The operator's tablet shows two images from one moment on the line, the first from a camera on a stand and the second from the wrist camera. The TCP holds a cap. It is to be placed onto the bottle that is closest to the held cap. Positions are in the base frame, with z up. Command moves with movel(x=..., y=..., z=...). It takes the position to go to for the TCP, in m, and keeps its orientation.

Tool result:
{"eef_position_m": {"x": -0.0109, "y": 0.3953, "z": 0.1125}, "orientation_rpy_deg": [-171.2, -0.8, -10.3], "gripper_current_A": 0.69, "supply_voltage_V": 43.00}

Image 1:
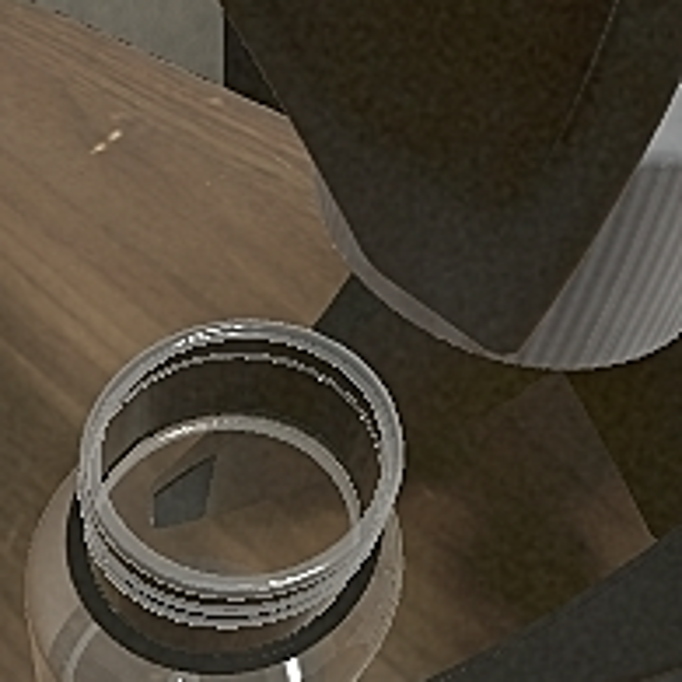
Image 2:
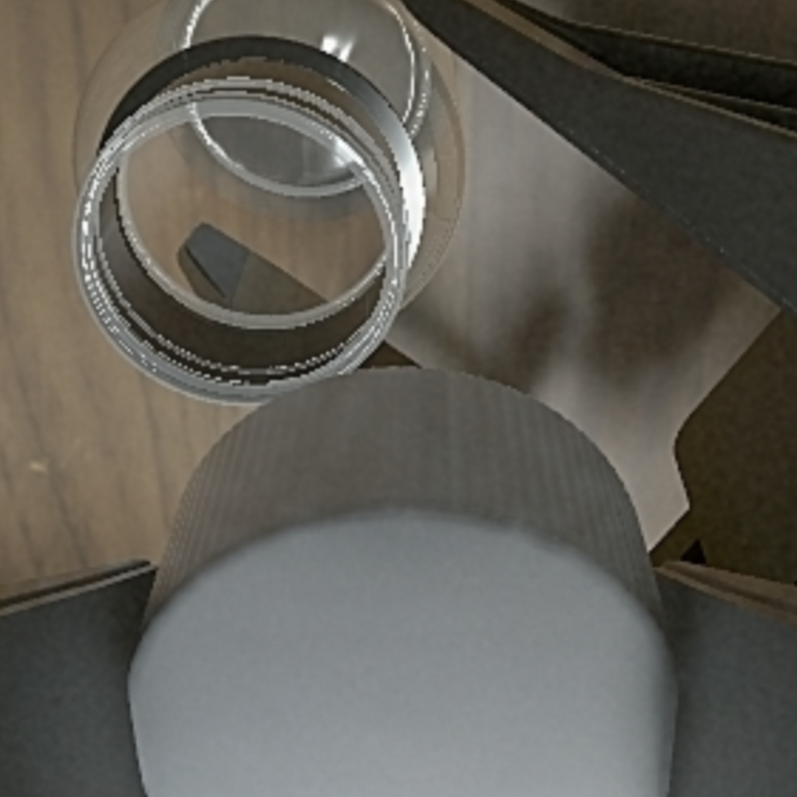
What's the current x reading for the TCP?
-0.0109
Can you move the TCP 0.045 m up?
movel(x=-0.0109, y=0.3953, z=0.1575)
